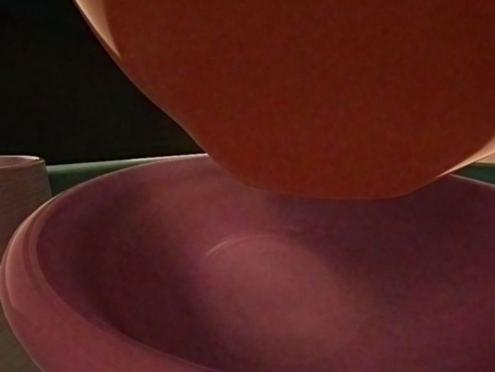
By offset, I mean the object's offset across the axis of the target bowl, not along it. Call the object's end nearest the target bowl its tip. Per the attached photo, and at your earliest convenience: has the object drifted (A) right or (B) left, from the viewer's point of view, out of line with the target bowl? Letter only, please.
A

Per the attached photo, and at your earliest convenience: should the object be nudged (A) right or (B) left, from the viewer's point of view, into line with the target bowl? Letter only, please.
B

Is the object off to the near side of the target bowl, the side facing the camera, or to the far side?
near

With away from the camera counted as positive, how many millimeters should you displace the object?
11 mm
